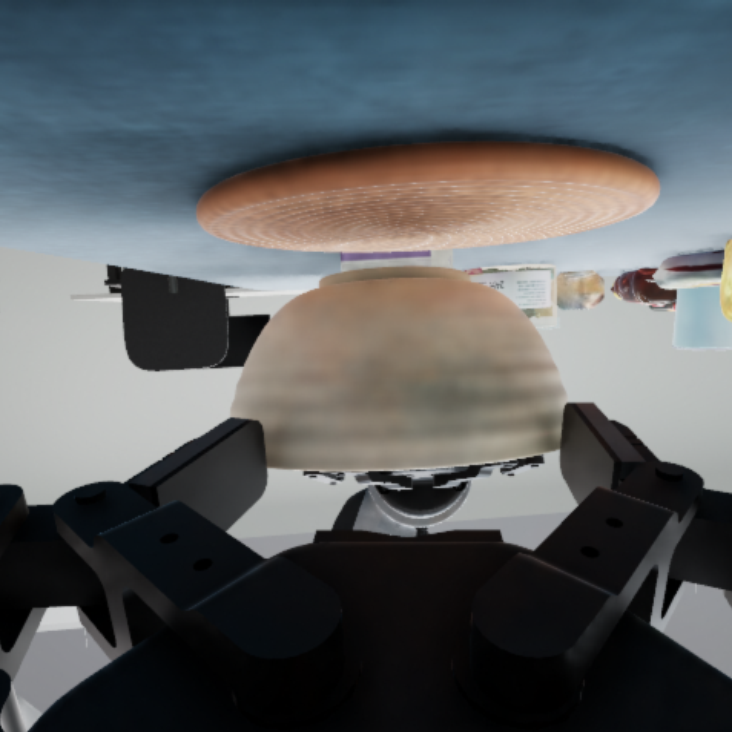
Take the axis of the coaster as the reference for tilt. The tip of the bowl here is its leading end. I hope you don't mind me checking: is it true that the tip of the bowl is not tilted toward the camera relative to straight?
Yes
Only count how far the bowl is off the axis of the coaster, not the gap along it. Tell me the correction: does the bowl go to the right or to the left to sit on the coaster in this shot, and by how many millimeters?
To the right, 11.8 millimeters
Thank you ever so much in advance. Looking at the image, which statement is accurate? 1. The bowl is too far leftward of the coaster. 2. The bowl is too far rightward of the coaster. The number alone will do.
1
